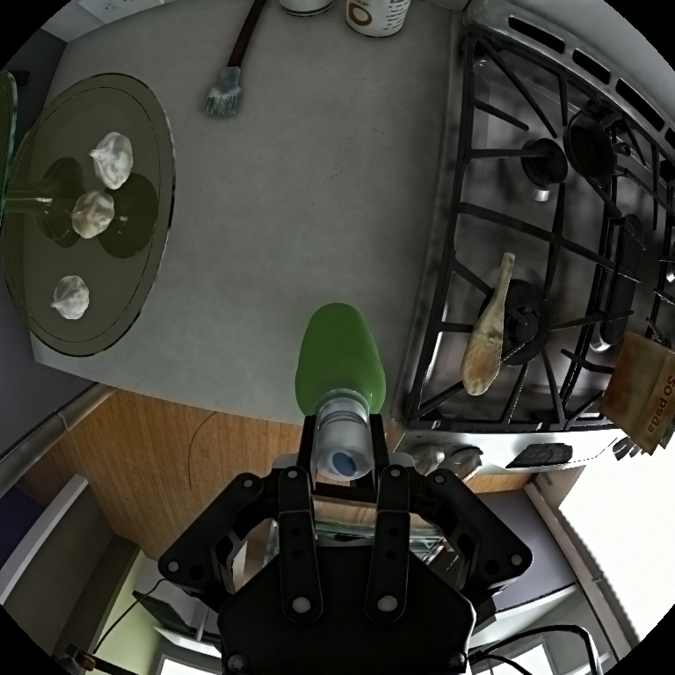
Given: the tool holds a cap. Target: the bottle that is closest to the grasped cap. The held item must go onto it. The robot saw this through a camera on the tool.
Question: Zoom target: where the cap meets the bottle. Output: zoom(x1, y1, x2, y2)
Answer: zoom(280, 370, 380, 470)
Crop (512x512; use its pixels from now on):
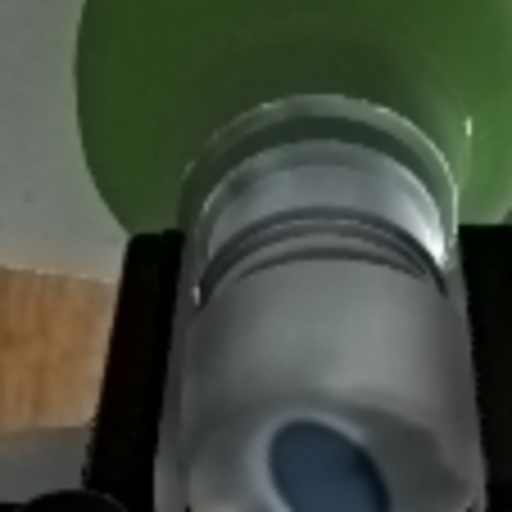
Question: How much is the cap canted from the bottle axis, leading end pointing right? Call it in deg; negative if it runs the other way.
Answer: 1.5
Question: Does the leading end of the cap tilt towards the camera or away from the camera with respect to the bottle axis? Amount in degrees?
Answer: 8.4° towards
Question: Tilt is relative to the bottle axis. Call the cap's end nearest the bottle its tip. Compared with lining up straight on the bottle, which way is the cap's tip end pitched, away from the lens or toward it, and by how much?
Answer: Toward the lens, 8.4°
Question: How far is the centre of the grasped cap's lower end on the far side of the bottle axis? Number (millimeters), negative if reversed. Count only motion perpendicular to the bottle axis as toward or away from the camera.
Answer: -0.7
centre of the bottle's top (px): (324, 344)
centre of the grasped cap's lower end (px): (328, 360)
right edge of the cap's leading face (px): (472, 355)
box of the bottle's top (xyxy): [202, 247, 446, 433]
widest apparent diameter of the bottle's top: 243 px
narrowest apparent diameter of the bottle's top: 186 px
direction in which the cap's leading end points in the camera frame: [0.01, -0.45, 0.89]
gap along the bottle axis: 3.8 mm
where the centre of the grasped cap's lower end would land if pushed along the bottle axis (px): (327, 339)
